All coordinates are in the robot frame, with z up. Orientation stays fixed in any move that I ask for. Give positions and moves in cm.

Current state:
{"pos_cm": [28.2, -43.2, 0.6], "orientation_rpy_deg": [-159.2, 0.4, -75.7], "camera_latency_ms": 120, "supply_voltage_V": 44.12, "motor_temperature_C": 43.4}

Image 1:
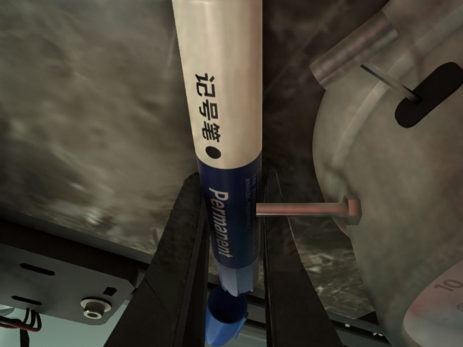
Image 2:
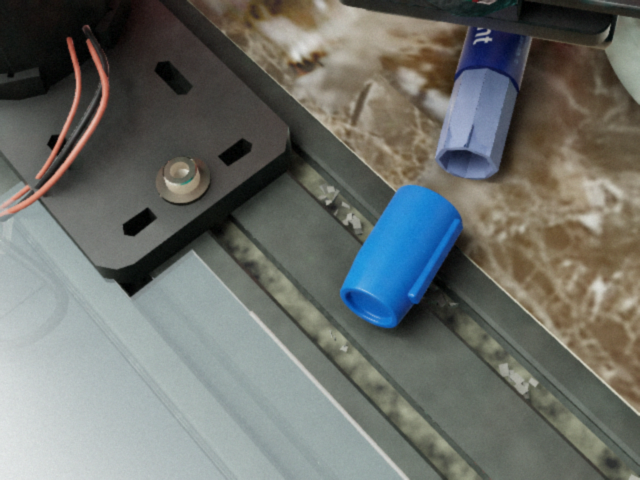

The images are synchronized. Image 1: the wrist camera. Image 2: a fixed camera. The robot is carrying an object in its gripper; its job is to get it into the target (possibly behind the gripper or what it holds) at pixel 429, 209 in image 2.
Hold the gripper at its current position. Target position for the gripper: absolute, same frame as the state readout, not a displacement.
[28.2, -43.2, 0.6]
